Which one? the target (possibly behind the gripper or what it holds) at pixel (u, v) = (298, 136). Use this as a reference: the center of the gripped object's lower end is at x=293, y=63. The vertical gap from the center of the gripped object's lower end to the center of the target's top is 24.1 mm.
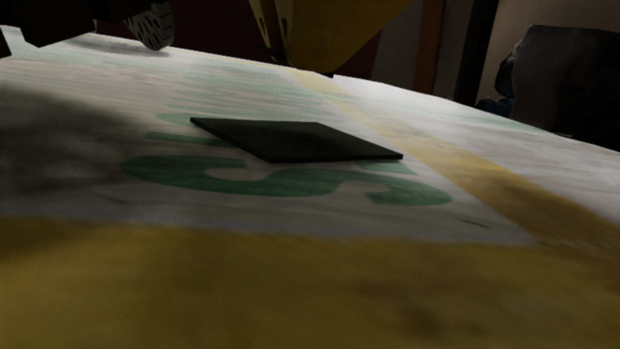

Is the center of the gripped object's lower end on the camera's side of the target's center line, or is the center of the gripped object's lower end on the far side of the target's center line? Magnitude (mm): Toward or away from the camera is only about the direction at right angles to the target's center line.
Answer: Camera's side, 1.7 mm
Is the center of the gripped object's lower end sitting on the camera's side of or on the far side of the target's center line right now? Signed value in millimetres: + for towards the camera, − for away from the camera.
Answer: 1.7
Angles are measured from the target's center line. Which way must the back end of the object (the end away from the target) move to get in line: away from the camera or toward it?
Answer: Toward it
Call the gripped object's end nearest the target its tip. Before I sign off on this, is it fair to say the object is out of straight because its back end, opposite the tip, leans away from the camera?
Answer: Yes
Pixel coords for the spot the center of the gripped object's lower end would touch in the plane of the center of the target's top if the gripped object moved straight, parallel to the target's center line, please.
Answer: x=282, y=134
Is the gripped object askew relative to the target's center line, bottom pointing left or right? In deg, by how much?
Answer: Left, 10°
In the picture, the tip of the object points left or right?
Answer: left
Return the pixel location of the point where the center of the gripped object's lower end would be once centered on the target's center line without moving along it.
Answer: x=310, y=66
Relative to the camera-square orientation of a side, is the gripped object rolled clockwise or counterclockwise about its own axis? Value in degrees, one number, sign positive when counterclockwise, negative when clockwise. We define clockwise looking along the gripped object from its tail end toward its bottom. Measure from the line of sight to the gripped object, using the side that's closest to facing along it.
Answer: 19
